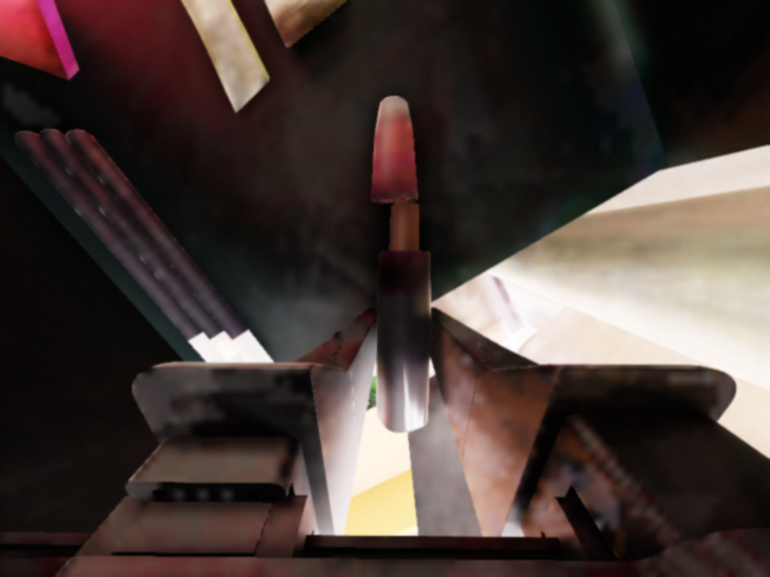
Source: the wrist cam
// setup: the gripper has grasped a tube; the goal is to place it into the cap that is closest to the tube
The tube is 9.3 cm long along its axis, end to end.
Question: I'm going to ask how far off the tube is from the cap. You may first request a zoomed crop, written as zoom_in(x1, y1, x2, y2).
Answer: zoom_in(340, 180, 480, 320)
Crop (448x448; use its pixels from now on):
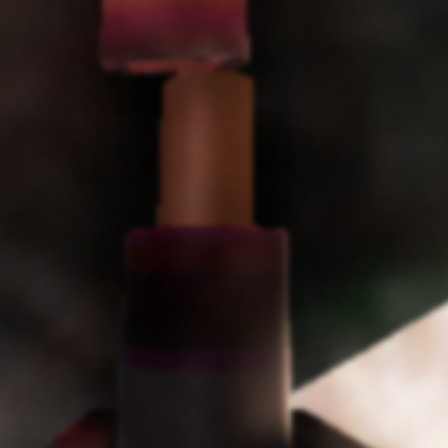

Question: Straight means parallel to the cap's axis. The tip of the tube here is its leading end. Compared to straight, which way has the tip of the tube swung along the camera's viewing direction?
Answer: Away from the camera

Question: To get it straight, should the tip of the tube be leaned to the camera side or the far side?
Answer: Lean it 8° to the camera side.
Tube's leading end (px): (207, 80)
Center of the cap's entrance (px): (174, 66)
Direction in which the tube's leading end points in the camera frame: [0.01, -1.00, -0.08]
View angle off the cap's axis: 83°
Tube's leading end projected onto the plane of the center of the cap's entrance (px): (207, 65)
